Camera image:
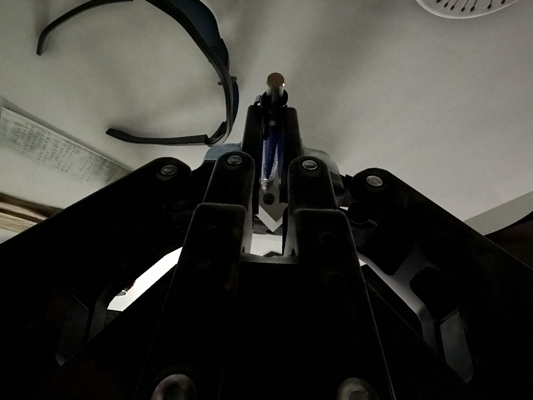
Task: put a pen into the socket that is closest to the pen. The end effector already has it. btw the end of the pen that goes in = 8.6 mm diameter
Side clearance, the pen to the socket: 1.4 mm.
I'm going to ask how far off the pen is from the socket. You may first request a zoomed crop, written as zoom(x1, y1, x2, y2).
zoom(210, 170, 310, 270)
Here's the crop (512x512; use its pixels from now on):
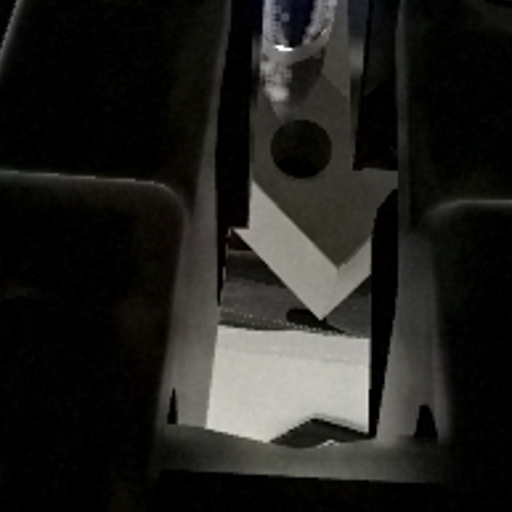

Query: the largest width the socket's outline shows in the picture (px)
62 px

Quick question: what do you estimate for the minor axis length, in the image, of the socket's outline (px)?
58 px

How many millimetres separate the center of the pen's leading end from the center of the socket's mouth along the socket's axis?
15.7 mm

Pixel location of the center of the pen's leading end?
(284, 117)

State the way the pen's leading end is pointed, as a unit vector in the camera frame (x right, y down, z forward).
[-0.03, 0.24, 0.97]

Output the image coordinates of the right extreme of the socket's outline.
(331, 153)

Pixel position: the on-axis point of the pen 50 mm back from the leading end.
(292, 19)

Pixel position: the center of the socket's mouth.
(301, 148)

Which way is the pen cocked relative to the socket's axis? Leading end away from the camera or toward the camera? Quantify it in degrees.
away, 4.7 deg

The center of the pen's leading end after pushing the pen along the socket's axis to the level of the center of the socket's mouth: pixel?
(281, 146)
